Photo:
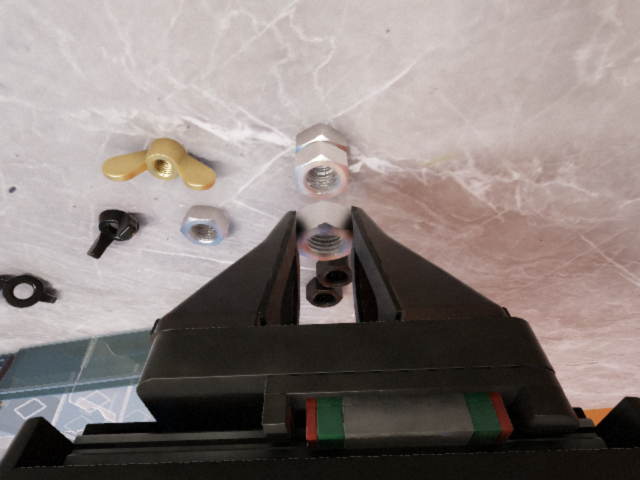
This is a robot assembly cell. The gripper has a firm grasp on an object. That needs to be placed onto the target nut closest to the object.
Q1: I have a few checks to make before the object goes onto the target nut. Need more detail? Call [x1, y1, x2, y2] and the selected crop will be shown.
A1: [260, 140, 400, 280]
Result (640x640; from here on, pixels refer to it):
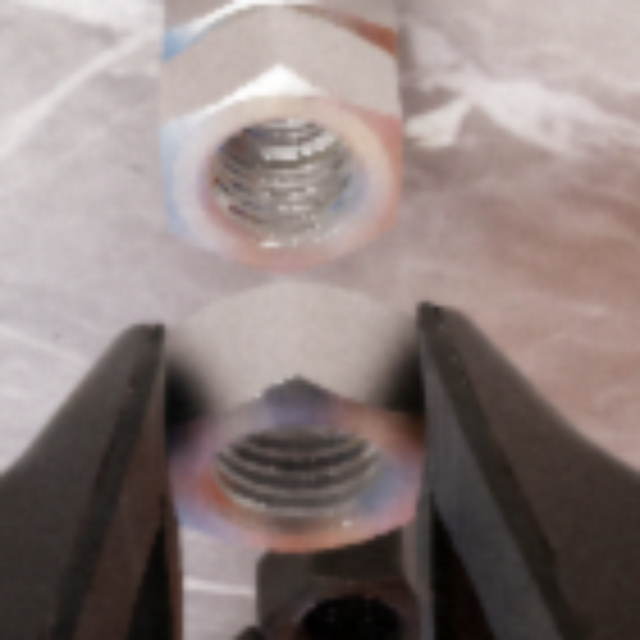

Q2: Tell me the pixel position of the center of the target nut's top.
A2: (282, 185)

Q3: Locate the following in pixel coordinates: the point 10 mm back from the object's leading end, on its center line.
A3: (297, 464)

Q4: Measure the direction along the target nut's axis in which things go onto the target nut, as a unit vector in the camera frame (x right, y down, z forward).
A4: [-0.02, -0.76, 0.65]

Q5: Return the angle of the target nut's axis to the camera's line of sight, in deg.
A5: 40°

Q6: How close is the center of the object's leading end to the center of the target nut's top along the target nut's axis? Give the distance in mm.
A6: 27 mm

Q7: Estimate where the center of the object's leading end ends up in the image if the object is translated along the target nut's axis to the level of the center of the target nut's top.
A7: (287, 164)

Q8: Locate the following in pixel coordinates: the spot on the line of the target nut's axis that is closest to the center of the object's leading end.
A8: (288, 387)

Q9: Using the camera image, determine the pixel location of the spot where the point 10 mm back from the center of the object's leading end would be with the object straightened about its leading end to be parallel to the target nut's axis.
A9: (297, 455)

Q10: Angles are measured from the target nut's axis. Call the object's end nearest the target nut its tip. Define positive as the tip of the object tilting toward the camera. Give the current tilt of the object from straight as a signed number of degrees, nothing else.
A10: 7

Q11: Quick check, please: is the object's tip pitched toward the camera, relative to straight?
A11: Yes

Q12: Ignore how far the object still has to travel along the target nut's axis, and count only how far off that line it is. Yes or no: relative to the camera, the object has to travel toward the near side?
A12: No

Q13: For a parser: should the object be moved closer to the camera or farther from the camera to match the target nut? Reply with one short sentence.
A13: It should be moved farther from the camera.
